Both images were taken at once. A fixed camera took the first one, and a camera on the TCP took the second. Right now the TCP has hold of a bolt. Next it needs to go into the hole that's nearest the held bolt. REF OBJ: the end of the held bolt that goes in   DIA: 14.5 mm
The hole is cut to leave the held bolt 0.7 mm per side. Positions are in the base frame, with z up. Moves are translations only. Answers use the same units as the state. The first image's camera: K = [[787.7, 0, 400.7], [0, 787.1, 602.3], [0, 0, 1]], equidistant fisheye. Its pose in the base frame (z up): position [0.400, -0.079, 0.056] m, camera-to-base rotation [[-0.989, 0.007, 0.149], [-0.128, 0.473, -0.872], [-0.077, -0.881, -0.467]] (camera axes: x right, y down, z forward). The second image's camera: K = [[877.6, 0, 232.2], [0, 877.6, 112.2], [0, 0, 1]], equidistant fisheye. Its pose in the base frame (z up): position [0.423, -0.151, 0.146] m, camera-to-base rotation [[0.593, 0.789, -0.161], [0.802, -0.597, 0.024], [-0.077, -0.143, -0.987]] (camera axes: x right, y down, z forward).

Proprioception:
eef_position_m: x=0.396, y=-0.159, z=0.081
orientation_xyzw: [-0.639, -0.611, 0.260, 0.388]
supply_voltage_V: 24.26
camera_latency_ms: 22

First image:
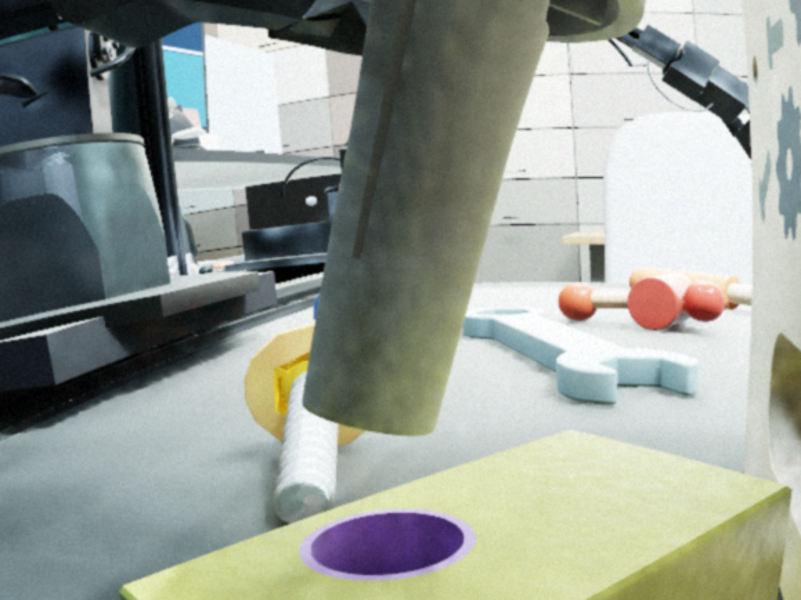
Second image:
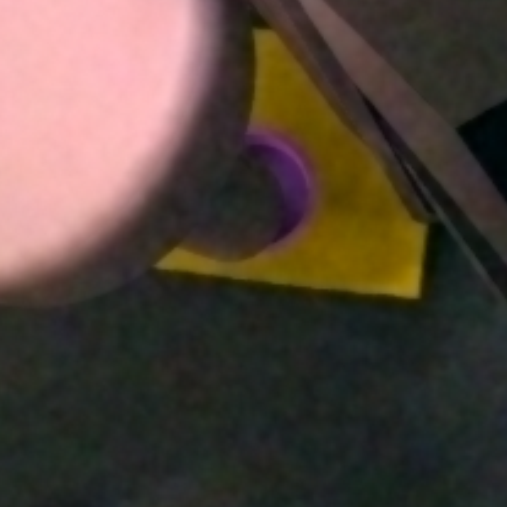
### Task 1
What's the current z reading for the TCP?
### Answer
0.081 m

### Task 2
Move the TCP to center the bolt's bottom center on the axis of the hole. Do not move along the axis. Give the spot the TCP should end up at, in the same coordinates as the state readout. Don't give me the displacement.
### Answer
x=0.395, y=-0.156, z=0.081
